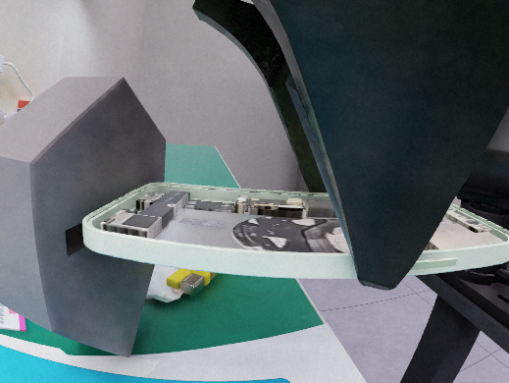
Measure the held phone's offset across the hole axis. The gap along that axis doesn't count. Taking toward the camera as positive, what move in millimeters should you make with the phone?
-9.0 mm
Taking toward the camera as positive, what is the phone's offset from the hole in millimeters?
9.0 mm
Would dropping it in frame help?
Yes
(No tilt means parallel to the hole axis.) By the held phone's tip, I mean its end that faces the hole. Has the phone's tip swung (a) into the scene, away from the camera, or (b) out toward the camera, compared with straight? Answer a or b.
b
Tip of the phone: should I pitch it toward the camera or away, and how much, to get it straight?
Away, 4°
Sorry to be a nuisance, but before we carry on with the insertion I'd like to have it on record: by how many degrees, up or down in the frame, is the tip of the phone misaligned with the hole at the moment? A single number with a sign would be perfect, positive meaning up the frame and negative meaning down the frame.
-3°
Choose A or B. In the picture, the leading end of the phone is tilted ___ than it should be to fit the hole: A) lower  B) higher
A
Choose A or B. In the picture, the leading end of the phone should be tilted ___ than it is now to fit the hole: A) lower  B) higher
B
